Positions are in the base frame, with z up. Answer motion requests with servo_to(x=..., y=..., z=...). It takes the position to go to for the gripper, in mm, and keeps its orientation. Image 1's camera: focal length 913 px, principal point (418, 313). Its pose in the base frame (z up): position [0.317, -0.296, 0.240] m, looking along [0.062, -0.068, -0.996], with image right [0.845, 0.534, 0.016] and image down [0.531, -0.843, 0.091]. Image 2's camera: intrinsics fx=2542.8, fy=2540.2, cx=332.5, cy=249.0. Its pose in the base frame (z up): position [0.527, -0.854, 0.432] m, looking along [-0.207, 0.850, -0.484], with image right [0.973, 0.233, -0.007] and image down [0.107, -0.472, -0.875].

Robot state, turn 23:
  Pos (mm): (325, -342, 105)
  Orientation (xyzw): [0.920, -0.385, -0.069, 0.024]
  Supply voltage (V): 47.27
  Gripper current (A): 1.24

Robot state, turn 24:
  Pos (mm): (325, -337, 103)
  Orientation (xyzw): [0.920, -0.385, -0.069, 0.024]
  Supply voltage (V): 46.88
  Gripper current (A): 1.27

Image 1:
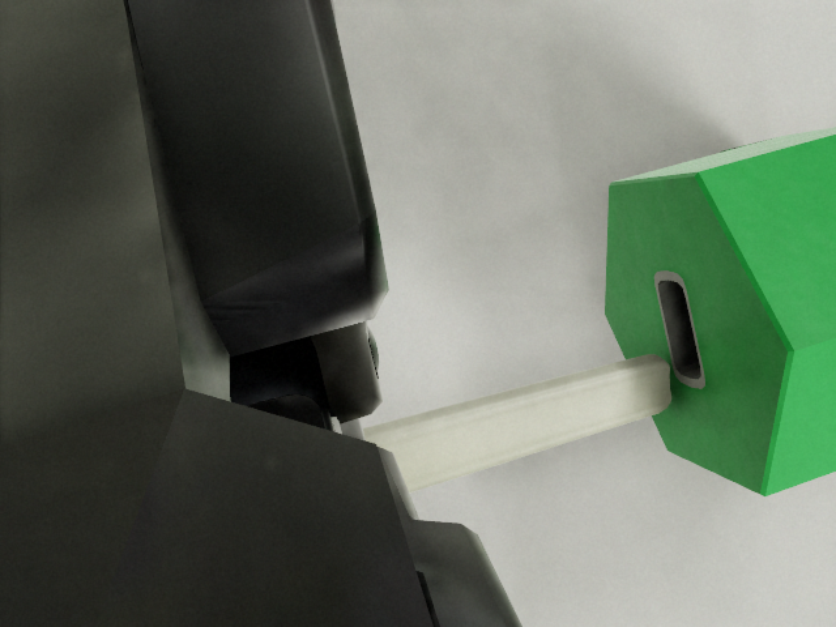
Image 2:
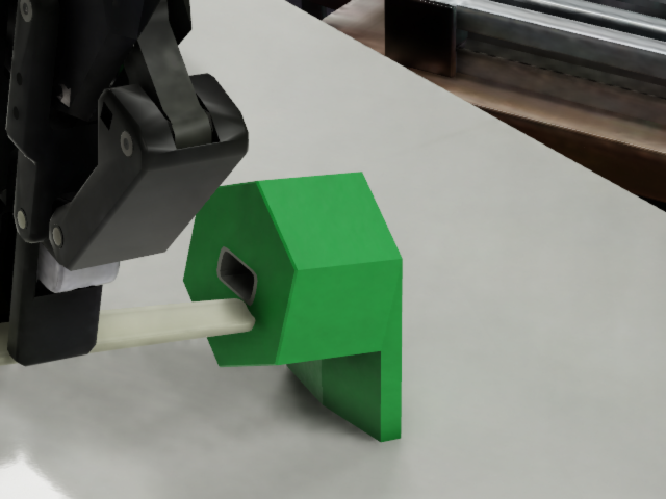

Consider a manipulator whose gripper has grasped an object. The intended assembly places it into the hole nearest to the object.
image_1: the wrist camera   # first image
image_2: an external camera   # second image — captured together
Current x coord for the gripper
325 mm
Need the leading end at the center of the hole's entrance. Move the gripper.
servo_to(x=320, y=-329, z=110)
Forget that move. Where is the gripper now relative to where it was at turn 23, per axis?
(0, 5, -2)
